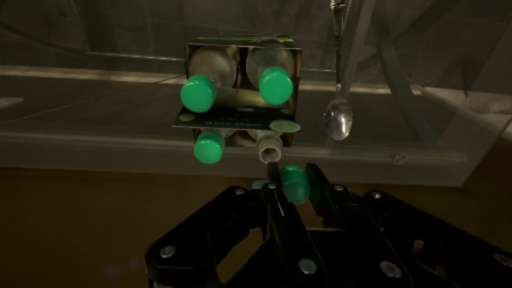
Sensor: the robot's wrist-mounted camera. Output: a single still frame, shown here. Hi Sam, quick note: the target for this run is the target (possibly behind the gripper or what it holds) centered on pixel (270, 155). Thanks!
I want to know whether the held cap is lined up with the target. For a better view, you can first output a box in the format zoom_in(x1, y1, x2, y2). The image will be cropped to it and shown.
zoom_in(240, 130, 340, 230)
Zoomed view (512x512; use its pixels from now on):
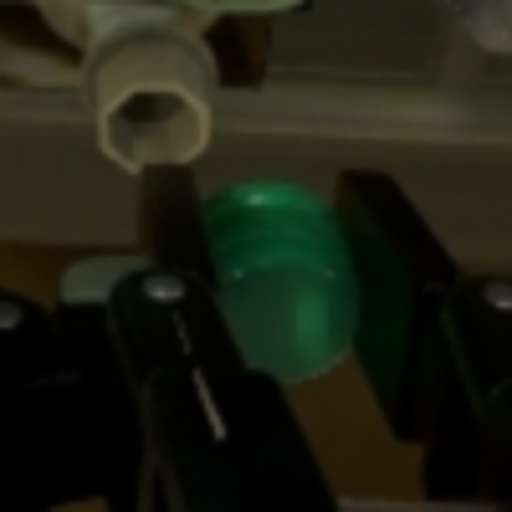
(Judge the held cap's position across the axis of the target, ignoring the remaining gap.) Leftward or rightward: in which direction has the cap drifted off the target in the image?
Rightward
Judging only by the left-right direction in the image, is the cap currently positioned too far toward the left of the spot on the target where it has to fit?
No
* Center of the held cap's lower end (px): [257, 245]
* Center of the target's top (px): [153, 129]
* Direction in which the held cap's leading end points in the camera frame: [-0.01, -0.55, 0.83]
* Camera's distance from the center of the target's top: 19.7 cm
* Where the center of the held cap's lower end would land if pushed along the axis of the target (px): [229, 122]
